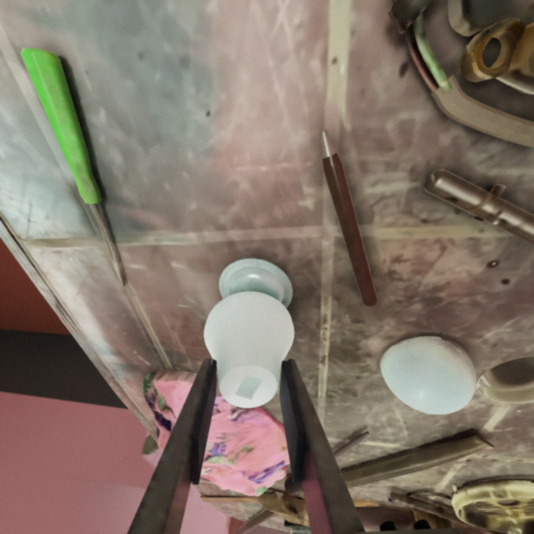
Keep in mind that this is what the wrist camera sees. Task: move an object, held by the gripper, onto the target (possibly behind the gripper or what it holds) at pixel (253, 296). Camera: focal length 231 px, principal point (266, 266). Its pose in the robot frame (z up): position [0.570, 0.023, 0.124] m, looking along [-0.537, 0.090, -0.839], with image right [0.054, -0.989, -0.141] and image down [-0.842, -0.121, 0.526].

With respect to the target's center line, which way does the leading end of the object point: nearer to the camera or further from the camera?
further

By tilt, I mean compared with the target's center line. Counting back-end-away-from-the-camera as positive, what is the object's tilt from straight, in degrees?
-13.2 degrees

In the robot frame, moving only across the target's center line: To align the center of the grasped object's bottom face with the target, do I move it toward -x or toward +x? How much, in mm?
+x, 21 mm

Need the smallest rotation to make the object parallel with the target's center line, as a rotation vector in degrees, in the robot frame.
[-11, -11, 0]

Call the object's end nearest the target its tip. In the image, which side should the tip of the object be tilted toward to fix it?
Right

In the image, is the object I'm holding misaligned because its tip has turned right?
No

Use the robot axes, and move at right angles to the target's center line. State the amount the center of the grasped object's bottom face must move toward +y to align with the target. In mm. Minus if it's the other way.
-1

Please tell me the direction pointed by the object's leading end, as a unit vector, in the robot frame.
[-0.20, 0.19, -0.96]

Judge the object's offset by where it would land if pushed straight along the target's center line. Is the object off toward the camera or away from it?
away

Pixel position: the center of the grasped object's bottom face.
(249, 328)

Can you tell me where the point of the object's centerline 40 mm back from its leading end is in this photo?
(249, 376)

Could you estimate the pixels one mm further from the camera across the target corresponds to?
1.2

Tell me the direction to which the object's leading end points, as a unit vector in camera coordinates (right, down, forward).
[-0.06, -0.36, 0.93]

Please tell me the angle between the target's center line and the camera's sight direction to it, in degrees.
40.8°

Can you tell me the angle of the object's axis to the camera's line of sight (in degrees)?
36.2°

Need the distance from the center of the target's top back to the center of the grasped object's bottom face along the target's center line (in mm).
9 mm

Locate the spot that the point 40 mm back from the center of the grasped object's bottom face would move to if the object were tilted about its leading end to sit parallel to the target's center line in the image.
(234, 385)

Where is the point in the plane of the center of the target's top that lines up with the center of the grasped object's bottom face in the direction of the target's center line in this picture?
(252, 319)

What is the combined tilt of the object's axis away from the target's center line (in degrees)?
15.7°

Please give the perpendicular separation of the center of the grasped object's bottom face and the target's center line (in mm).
21 mm
